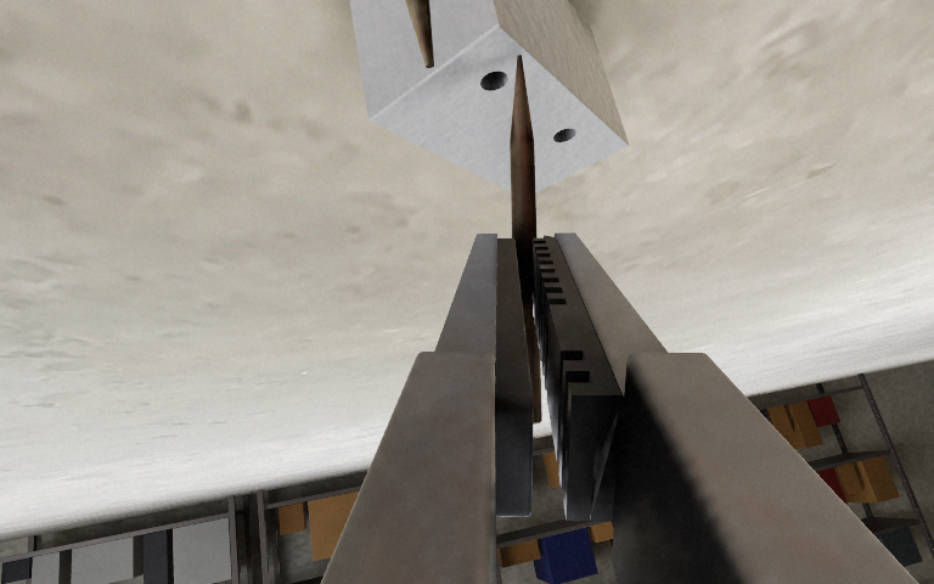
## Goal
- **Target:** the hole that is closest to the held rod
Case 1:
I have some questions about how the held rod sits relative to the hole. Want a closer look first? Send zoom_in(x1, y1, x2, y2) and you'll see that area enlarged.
zoom_in(380, 0, 680, 300)
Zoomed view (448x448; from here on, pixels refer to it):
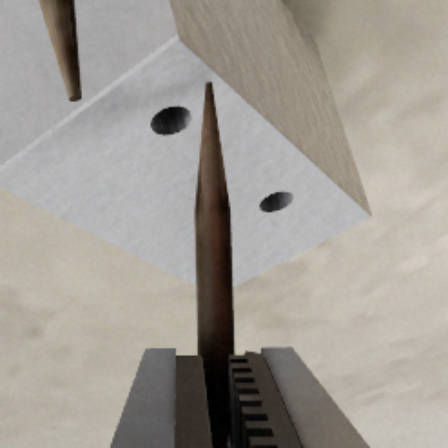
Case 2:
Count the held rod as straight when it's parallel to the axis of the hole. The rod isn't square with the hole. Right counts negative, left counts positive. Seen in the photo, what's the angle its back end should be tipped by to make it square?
-13°
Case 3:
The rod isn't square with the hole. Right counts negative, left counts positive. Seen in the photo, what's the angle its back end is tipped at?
13°
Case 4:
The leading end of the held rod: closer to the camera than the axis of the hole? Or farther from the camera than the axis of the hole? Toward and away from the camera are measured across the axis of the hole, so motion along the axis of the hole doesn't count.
Closer
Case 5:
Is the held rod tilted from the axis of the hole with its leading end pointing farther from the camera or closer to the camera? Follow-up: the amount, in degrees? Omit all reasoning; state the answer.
Closer, 11 degrees
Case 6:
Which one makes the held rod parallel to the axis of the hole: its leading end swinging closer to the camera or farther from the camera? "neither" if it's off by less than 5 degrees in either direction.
Farther
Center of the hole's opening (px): (171, 121)
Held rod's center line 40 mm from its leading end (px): (217, 412)
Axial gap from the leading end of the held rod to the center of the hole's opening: 0.4 mm
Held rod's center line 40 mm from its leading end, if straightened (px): (291, 386)
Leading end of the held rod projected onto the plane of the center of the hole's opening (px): (208, 80)
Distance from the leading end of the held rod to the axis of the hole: 7.6 mm
